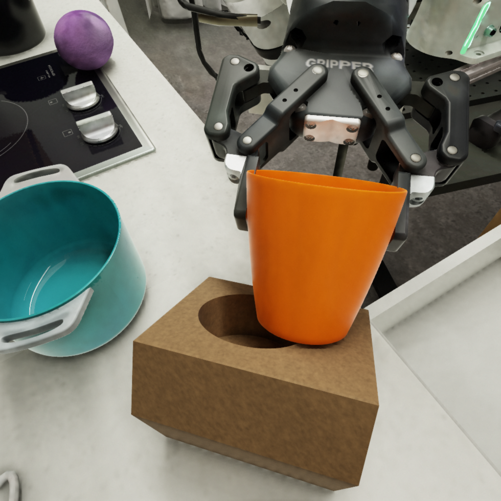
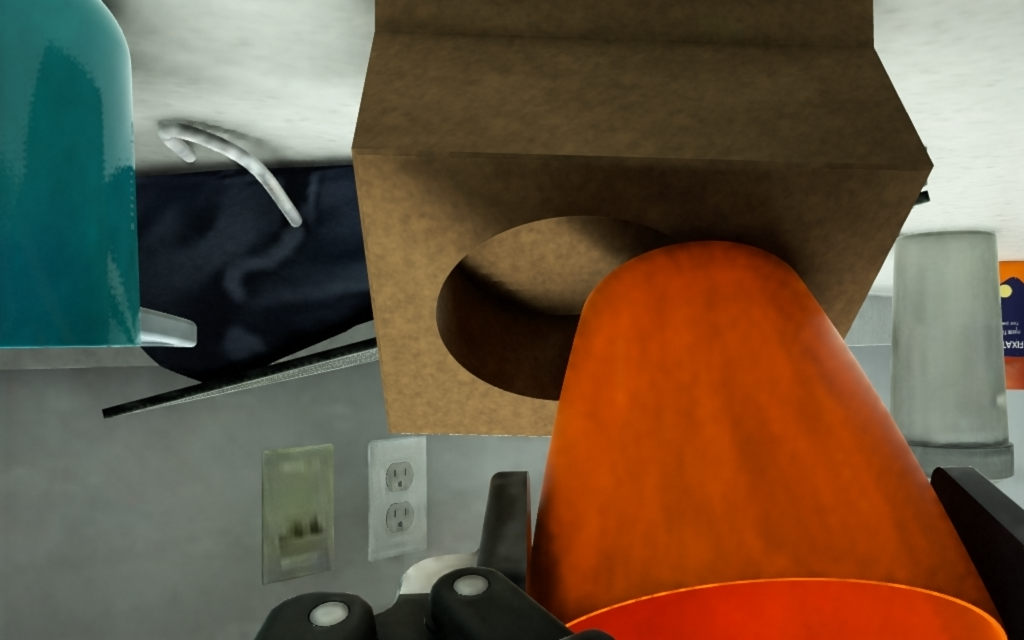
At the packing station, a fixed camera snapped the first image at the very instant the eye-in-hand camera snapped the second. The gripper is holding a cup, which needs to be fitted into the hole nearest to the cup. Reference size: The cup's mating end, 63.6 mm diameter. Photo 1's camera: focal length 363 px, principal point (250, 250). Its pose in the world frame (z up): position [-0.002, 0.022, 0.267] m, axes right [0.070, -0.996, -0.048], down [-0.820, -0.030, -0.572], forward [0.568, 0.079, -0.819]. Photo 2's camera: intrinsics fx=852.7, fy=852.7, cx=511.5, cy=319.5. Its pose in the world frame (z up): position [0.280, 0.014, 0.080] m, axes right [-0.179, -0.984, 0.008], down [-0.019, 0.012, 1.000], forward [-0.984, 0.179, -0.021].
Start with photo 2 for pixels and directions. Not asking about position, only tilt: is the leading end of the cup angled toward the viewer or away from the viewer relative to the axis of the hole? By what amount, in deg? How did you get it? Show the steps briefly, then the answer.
If it were straight, the cup would be seen about 50° from end-on
It's seen about 50° from end-on
Its back end leans 50 - 50 = 0°
Final answer: 0 deg
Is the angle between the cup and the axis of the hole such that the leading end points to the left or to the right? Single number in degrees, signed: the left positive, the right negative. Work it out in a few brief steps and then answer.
Leading end at (691, 318)
50 mm back along its center line: (725, 518)
If it were straight, that would be at (727, 518)
The difference has a component of 2.4 px to the left
At about 5.42 px/mm, that's 2.4 / 5.42 = 0.4 mm
Its back end leans asin(0.4 / 50) = 0° that way
Final answer: 0
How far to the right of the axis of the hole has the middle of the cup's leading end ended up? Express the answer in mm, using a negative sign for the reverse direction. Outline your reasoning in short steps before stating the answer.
Leading end at (691, 318), hole at (575, 319)
Gap along the axis ≈ 2.0 mm
Pushed straight in, it lands at (690, 312)
Its miss has a component of 114.8 px to the right
Scale that way ≈ 4.4 px/mm
Offset = 114.8 / 4.4 = 26.1 mm
Final answer: +26.1
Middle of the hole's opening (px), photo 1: (255, 317)
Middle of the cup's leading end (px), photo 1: (301, 321)
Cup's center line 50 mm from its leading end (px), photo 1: (315, 235)
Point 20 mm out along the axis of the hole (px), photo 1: (259, 284)
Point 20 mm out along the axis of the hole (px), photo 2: (579, 390)
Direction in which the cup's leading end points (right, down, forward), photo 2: [0.01, -0.75, 0.66]
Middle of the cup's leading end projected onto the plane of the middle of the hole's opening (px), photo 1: (301, 324)
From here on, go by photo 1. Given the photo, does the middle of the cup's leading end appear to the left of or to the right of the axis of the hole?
Right
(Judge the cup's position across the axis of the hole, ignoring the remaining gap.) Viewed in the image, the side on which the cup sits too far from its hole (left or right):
Right
